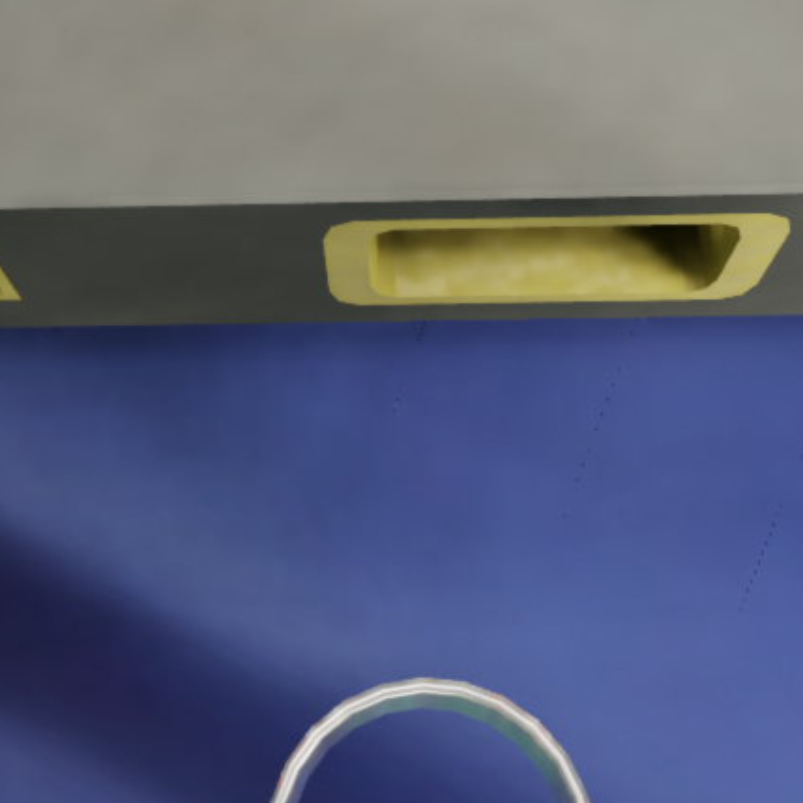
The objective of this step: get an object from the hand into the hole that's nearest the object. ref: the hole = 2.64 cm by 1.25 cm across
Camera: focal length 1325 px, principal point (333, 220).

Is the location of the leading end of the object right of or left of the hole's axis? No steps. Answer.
left

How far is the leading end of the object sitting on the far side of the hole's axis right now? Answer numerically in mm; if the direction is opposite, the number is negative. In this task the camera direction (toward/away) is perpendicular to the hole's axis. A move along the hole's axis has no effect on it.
-3.7

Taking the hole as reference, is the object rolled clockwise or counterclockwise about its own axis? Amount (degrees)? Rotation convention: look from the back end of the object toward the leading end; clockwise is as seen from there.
0 deg

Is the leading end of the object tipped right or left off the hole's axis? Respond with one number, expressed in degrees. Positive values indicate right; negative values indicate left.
-1

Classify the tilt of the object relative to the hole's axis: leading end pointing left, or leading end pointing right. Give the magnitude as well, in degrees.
left, 1 deg
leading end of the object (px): (420, 684)
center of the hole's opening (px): (548, 262)
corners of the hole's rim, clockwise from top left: (367, 230), (749, 223), (710, 292), (371, 297)
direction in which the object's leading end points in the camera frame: [-0.02, -0.90, 0.44]
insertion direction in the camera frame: [0.00, -0.90, 0.43]
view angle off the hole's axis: 67 deg
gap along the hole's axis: 29.9 mm
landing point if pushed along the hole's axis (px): (409, 248)
